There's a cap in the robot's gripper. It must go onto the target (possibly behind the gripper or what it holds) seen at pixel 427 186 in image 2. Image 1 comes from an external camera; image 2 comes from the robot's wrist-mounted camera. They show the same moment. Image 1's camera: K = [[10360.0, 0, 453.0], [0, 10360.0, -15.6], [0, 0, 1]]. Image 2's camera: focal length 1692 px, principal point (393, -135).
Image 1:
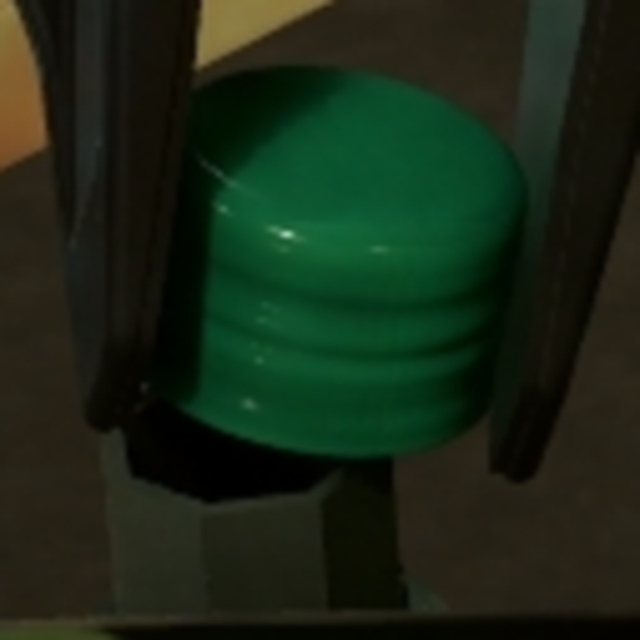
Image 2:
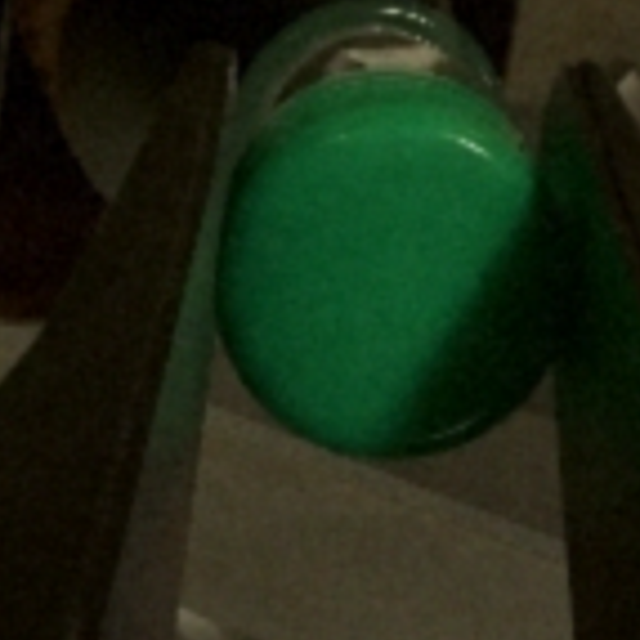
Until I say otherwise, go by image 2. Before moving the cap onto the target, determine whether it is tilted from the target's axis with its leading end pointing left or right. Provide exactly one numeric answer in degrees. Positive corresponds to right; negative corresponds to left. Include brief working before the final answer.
Leading end at (385, 229)
10 mm back along its center line: (390, 264)
If it were straight, that would be at (422, 263)
The difference has a component of 31.4 px left
At about 13.29 px/mm, that's 31.4 / 13.29 = 2.4 mm
Its tail end leans asin(2.4 / 10) = 14° that way, so its leading end points right
Answer: +14
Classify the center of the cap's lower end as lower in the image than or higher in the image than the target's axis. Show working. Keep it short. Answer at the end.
Leading end at (385, 229), target at (427, 186)
Gap along the axis ≈ 3.9 mm
Pushed straight on, it lands at (372, 217)
Its miss has a component of 27.8 px toward the bottom of the picture
Scale that way ≈ 12.28 px/mm
Offset = 27.8 / 12.28 = 2.3 mm
Answer: lower
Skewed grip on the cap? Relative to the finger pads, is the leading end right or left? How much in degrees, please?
0 deg
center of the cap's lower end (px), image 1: (306, 360)
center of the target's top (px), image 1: (244, 435)
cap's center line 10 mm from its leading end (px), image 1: (331, 231)
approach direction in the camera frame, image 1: [0.06, 0.87, 0.48]
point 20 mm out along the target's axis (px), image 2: (511, 248)
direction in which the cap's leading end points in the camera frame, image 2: [-0.04, -0.04, 1.00]
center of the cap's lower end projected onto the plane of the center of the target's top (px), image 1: (310, 411)
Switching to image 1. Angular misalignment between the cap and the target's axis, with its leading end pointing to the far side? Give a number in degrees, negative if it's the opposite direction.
-1
